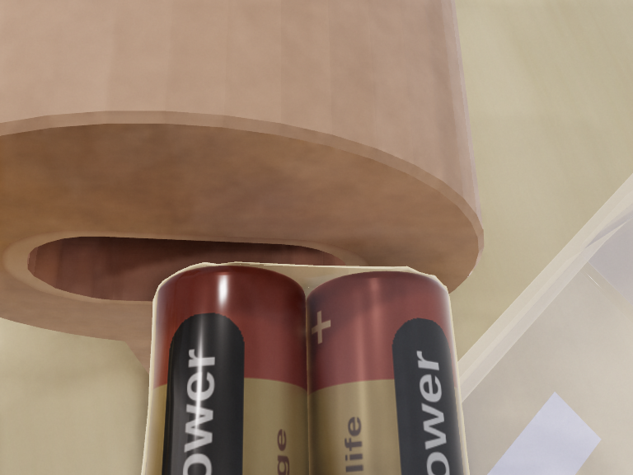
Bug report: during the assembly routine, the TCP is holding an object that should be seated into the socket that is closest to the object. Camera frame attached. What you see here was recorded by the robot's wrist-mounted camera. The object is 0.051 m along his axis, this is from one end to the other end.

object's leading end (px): [306, 279]
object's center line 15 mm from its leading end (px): [310, 436]
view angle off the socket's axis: 70°
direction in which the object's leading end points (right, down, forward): [-0.03, -0.91, 0.41]
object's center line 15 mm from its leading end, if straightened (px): [309, 437]
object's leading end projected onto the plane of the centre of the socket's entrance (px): [306, 256]
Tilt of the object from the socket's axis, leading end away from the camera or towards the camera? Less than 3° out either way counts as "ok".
ok
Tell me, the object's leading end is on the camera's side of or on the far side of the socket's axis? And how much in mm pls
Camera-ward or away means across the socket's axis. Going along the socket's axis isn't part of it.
camera's side, 5.8 mm
